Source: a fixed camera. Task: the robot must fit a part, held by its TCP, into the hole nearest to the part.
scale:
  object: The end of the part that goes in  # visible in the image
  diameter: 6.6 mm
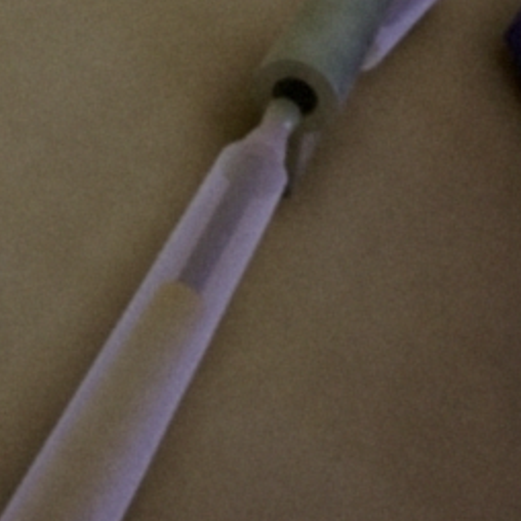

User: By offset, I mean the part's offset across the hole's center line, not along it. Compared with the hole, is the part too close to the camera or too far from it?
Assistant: Too far
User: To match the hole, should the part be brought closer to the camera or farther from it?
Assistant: Closer
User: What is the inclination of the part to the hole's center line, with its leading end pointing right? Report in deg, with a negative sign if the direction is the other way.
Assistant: -1
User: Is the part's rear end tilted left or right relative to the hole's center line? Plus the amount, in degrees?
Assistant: 1 degree right
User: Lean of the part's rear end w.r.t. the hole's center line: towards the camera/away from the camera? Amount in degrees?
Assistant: 3 degrees towards
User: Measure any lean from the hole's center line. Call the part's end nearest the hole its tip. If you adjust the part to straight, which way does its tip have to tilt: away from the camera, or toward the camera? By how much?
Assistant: Toward the camera, 3 degrees
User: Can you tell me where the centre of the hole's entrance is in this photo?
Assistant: [294, 97]
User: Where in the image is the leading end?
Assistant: [284, 111]
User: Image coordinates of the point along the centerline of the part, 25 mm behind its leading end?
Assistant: [232, 207]
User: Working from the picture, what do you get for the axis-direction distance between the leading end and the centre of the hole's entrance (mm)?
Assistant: 2.1
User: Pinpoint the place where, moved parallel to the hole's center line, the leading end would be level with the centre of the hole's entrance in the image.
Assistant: [288, 104]
